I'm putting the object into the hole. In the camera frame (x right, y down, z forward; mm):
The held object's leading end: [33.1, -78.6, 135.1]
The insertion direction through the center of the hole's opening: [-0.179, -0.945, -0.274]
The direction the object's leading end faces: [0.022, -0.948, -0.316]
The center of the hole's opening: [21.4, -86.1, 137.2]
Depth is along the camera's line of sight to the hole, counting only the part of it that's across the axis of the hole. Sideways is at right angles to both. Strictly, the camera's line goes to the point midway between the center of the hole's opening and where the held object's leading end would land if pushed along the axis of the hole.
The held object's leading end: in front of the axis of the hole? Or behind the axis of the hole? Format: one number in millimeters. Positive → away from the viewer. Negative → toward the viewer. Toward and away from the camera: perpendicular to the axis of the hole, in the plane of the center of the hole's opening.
-1.7
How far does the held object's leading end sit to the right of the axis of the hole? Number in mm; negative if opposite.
11.0
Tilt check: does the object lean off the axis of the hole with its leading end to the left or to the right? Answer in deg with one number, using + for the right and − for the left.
12
